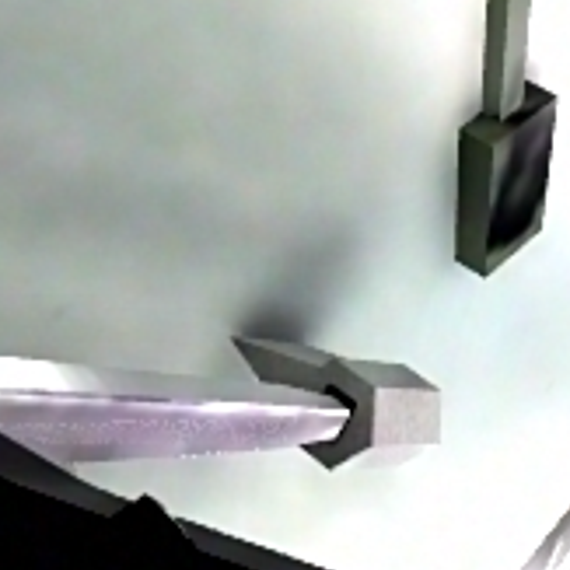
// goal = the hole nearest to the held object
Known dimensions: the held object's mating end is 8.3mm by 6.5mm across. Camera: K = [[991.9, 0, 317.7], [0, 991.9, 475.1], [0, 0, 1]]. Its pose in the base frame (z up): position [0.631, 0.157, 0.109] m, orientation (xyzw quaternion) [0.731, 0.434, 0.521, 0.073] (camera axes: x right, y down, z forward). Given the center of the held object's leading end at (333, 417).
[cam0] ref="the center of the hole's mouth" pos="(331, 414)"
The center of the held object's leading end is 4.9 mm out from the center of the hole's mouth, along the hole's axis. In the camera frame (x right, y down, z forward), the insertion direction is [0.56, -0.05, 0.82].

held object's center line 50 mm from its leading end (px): (118, 415)
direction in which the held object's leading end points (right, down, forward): [0.56, -0.04, 0.83]
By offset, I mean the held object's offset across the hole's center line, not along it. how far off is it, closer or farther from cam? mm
closer, 3.6 mm
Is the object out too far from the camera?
No
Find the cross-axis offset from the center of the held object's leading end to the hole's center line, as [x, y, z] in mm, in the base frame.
[1.0, -1.0, -3.3]
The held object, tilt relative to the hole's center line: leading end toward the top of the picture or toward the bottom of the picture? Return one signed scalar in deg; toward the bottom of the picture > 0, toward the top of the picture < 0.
0
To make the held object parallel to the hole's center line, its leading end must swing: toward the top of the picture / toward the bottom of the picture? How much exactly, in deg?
0°
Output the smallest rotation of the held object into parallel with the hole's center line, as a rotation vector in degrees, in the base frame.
[0, 0, 0]
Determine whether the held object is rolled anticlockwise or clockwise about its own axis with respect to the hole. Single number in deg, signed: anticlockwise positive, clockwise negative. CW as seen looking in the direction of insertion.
-7
